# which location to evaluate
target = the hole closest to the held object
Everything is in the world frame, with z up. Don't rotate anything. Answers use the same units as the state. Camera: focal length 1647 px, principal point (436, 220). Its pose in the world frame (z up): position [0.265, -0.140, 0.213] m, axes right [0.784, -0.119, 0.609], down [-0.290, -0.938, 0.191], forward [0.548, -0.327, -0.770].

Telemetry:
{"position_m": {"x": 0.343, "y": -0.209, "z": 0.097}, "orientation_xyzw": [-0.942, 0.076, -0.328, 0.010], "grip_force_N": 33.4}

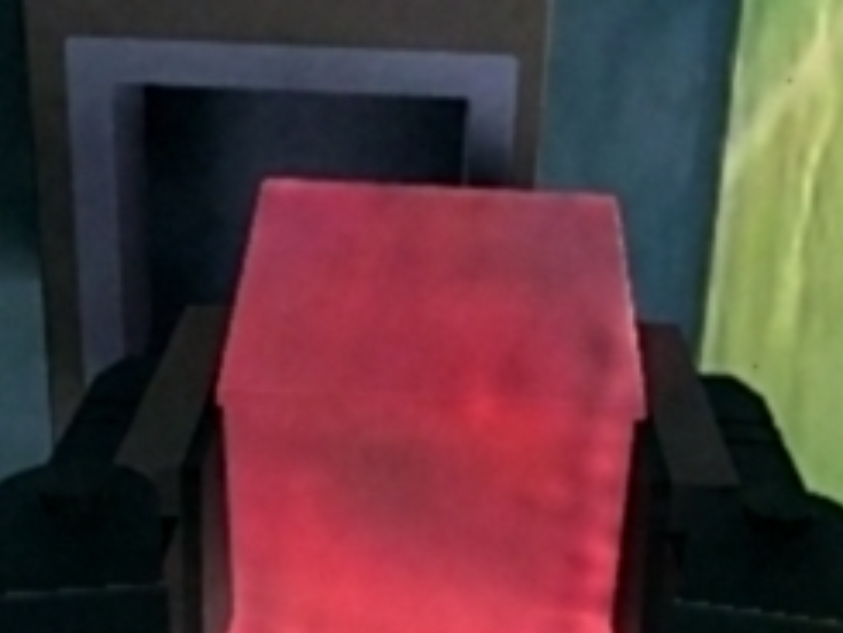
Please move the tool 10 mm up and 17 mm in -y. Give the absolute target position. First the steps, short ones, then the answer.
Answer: Now at {"x": 0.343, "y": -0.209, "z": 0.097}
Move by {"x": 0.000, "y": -0.017, "z": 0.010}
x: 0.343 + 0.000 = 0.343
y: -0.209 - 0.017 = -0.226
z: 0.097 + 0.010 = 0.107
Answer: {"x": 0.343, "y": -0.226, "z": 0.107}
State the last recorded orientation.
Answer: [-0.942, 0.076, -0.328, 0.010]
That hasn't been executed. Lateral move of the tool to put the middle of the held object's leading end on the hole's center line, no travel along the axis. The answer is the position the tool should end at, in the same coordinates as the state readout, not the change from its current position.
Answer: {"x": 0.332, "y": -0.201, "z": 0.089}
